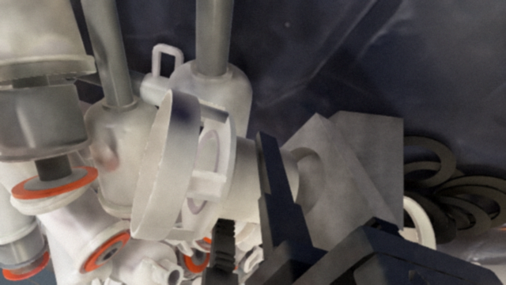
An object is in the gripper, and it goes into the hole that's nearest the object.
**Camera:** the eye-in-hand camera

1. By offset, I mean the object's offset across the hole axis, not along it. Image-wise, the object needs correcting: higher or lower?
Higher
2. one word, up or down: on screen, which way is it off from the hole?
down
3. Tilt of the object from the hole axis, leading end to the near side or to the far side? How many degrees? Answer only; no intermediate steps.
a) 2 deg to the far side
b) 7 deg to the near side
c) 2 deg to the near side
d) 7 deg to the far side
b
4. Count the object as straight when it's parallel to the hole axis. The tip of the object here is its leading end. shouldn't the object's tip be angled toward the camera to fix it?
no
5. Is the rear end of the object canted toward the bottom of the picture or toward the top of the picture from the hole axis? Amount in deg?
Down, 7 deg
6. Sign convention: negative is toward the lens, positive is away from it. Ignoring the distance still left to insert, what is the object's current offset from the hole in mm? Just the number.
-11.2
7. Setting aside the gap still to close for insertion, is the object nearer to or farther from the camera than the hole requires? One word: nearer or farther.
nearer
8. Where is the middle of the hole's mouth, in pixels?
(294, 182)
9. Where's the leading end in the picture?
(276, 186)
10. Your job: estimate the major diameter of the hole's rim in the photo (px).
76 px
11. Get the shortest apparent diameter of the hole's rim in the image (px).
52 px
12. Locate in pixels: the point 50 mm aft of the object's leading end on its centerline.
(207, 171)
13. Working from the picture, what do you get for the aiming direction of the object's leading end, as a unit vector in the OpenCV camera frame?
[0.87, 0.24, 0.43]
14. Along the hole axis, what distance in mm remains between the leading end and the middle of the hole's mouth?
24.7 mm
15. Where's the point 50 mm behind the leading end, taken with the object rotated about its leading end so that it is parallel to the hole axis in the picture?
(214, 163)
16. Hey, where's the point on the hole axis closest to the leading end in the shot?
(270, 172)
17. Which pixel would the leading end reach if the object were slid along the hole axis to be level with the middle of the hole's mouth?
(300, 195)
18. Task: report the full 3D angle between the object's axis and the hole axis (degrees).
10 deg
